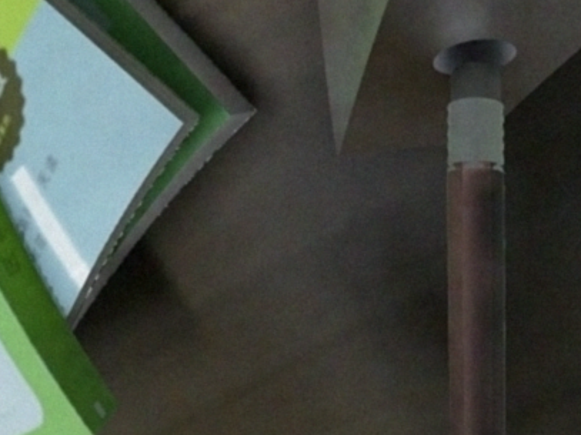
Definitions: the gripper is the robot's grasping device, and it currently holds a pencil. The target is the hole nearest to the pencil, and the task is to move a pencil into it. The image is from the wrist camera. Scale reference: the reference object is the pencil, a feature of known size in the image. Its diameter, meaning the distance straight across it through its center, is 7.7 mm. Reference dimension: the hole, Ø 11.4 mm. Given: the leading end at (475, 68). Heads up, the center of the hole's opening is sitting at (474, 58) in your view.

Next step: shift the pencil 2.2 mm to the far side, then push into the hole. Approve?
No. That move goes the wrong way. Tilt the pencil's back end 9.1° right, pivoting on its leading end. Move the pencil 2.2 mm to the near side. Then slide it straight in.

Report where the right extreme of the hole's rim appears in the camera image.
(516, 51)

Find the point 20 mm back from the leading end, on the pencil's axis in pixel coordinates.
(475, 201)

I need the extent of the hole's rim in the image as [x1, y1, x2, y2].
[433, 39, 516, 75]

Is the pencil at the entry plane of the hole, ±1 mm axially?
Yes

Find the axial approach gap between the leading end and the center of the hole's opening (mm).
0.7 mm

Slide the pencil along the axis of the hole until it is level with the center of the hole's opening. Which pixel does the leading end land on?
(474, 64)

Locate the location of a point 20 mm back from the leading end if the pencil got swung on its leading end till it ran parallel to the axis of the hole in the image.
(499, 199)
